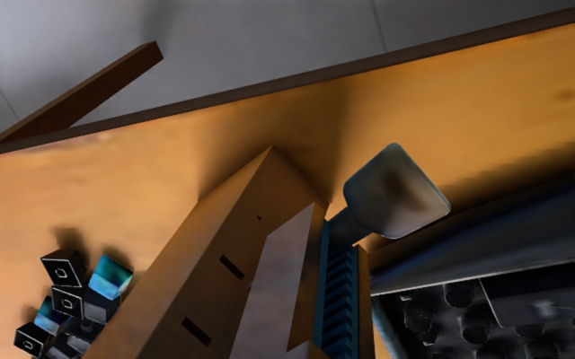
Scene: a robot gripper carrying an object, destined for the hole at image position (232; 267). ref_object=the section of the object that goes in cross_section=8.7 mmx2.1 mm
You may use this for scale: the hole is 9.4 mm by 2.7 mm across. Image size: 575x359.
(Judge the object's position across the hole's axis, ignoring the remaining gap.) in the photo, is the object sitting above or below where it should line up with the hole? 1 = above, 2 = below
2
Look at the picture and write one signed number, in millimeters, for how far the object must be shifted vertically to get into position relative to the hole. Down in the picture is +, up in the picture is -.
-9.1 mm
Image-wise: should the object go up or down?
Up
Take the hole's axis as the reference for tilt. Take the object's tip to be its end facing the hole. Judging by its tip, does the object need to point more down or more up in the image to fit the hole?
up
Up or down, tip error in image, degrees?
Down 3°
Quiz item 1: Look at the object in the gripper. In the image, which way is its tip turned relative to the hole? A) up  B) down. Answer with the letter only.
B
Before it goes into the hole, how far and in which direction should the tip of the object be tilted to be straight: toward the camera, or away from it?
5° away from the camera
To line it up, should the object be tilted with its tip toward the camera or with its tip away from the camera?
Tilt it 5° with its tip away from the camera.
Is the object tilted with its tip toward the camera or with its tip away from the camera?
It's tilted 5° with its tip toward the camera.
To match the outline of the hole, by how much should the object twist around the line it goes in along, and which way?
Clockwise, 5°.
